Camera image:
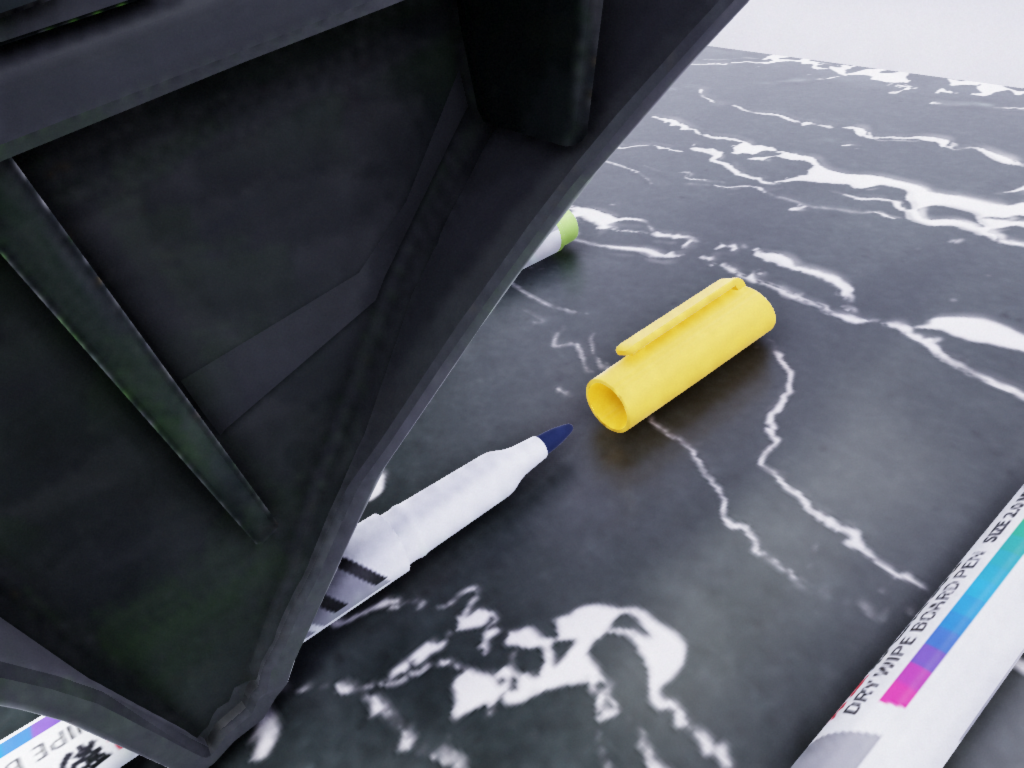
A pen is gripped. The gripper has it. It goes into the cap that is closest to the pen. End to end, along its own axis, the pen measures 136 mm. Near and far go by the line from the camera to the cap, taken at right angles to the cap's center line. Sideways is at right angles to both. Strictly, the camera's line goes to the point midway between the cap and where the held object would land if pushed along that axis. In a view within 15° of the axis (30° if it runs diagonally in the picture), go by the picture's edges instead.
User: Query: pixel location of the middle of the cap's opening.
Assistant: [607, 406]
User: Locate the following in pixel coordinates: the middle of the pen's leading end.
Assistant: [572, 425]
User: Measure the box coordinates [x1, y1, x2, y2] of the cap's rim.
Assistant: [588, 383, 626, 429]
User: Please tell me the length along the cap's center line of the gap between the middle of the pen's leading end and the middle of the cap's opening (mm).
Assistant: 6.8
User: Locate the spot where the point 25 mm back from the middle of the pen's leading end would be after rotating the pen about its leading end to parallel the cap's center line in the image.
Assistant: [457, 505]
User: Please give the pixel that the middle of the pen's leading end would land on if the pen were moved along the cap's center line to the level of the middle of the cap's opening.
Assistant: [599, 407]
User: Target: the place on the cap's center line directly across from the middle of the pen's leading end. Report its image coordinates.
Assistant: [579, 425]
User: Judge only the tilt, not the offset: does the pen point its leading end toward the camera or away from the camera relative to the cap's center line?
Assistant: away
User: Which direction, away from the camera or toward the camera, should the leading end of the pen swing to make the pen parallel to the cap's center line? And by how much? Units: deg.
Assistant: 2 deg toward
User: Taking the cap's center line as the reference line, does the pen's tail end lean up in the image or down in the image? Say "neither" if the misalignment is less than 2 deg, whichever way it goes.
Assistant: neither
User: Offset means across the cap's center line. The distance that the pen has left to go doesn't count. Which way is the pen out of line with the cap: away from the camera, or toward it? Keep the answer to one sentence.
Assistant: It is out of line away from the camera.
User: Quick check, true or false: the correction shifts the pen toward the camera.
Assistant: True
